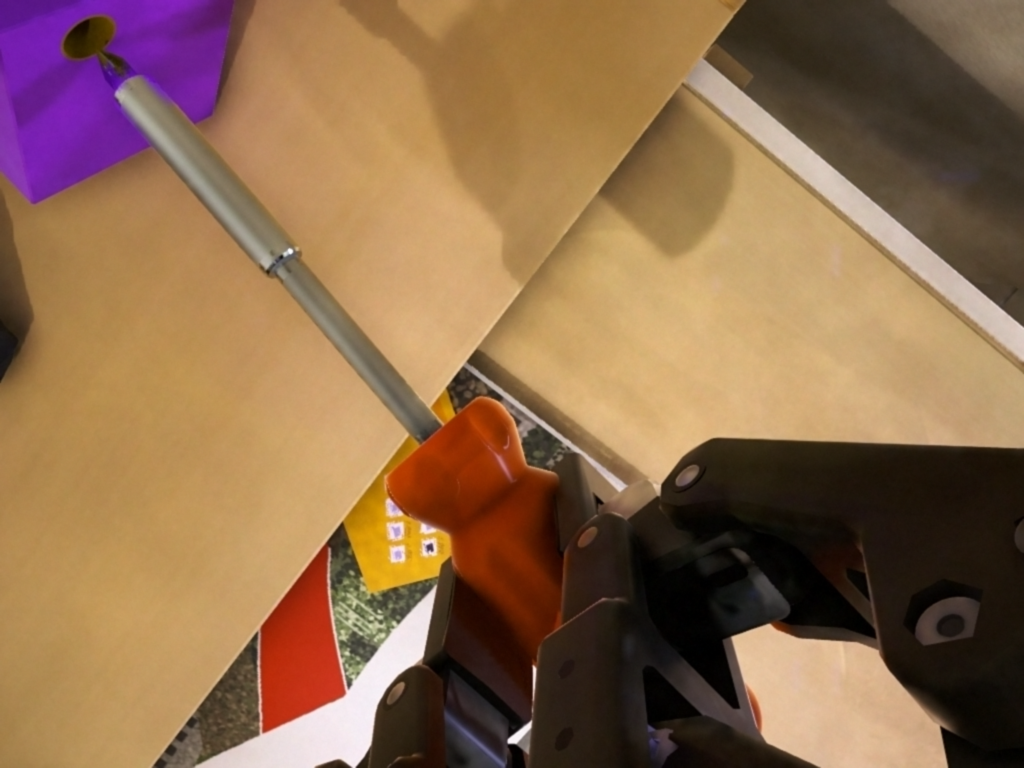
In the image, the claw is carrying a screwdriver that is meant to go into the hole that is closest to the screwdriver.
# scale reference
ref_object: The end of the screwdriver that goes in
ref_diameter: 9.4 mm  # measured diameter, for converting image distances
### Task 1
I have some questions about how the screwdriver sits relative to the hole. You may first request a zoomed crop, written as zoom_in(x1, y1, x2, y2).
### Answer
zoom_in(20, 0, 240, 220)
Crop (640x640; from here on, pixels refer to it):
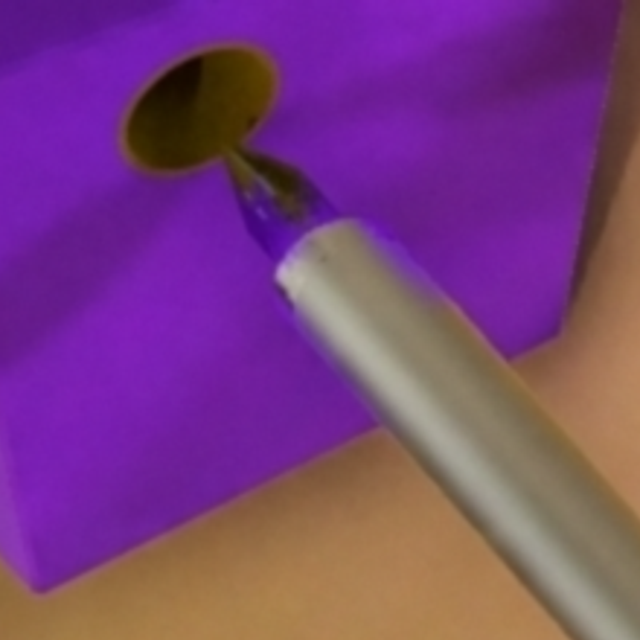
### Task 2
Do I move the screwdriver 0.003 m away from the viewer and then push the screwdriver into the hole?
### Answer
No. That move goes the wrong way. Tilt the screwdriver's rear end 8° away from the viewer, pivoting on its leading end. Shift the screwdriver 0.003 m toward the viewer. Then guide it straight in.
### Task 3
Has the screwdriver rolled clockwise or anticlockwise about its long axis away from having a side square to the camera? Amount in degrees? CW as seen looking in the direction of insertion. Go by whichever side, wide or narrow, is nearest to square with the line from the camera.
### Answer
24° clockwise
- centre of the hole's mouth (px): (200, 110)
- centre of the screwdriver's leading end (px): (227, 147)
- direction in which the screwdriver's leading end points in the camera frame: [-0.66, -0.75, 0.00]
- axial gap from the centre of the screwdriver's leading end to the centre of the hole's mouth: 0.001 m
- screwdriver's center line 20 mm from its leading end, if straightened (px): (432, 376)
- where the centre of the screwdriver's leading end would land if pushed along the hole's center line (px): (215, 134)
